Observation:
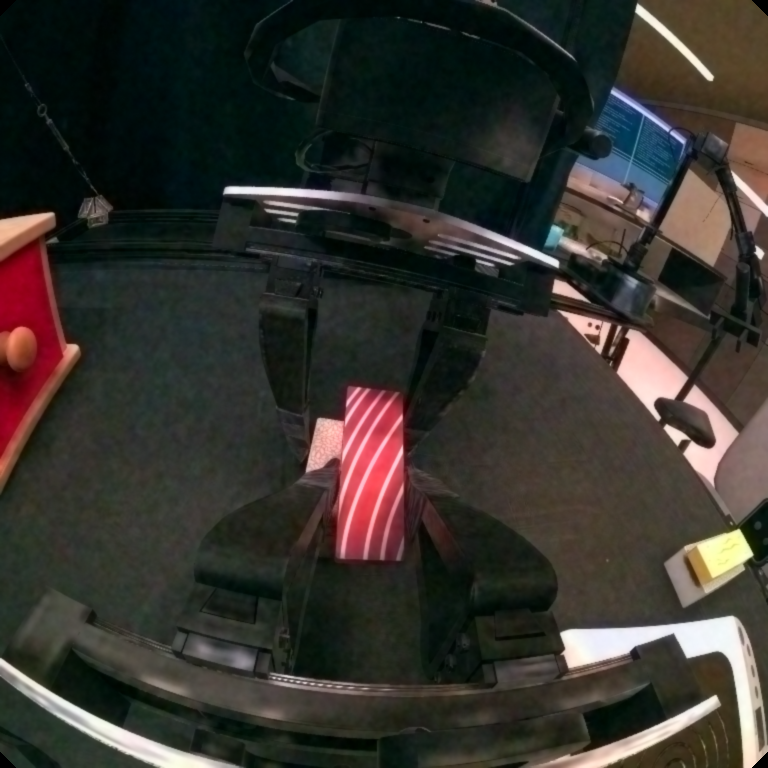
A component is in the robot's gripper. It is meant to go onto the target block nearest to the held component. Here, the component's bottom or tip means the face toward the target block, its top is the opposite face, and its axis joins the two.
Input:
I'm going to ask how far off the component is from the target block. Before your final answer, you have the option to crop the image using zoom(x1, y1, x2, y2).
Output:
zoom(220, 380, 500, 660)
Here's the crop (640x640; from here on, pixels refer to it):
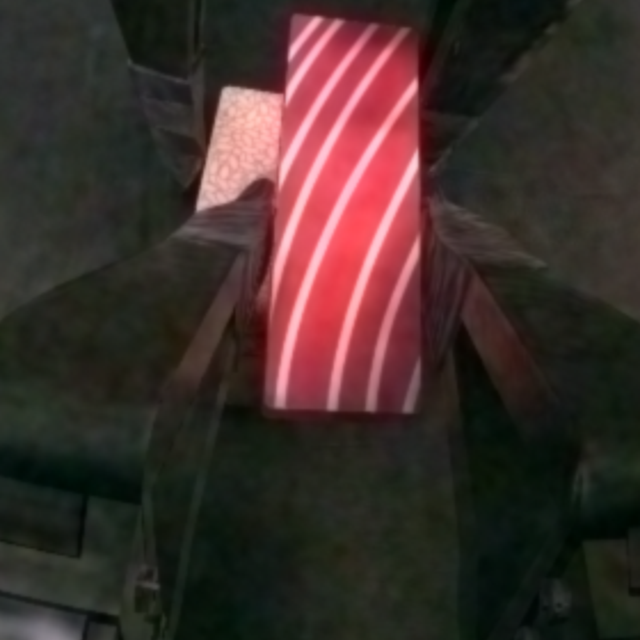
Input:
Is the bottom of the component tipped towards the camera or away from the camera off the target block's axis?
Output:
away
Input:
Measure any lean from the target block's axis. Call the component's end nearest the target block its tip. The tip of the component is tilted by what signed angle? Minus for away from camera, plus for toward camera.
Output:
-14°
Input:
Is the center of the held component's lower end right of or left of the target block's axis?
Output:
right
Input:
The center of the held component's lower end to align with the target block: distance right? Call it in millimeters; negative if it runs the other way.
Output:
-10.8
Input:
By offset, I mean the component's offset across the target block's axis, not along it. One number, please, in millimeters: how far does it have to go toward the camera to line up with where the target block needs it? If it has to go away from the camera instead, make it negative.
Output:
-10.2 mm
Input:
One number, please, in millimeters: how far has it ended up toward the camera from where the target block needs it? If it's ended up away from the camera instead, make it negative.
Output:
+10.2 mm
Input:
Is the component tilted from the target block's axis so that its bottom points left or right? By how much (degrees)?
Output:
0°
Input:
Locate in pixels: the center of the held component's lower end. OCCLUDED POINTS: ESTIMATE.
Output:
[343, 217]
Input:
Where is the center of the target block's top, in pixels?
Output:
[287, 204]
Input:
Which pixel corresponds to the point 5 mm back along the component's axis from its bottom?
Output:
[346, 205]
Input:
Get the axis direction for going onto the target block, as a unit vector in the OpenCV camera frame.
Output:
[-0.21, 0.78, 0.59]
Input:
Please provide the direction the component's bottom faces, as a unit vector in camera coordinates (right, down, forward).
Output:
[-0.16, 0.62, 0.77]
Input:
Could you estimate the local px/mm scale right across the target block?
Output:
5.0
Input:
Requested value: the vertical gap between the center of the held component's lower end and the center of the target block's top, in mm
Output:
13.2
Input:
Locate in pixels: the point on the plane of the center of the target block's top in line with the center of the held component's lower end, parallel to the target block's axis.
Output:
[330, 258]
